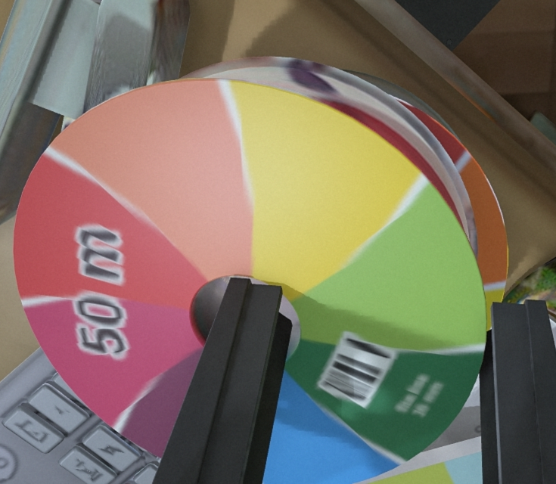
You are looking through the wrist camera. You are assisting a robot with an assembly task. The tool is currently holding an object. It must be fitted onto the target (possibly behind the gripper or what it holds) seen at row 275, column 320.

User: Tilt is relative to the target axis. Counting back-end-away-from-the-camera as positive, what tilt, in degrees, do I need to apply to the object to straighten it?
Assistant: -5 degrees
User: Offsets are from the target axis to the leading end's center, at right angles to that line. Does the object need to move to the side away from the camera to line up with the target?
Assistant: Yes
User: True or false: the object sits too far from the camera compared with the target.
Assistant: False
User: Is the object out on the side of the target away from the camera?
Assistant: No
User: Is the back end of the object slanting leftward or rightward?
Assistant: It slants leftward.
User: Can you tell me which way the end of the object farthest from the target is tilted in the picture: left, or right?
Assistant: Left
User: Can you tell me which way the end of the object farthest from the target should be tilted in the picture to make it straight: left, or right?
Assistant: Right
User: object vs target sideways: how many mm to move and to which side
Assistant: 12.2 mm, right
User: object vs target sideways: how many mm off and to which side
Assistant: 12.2 mm, left
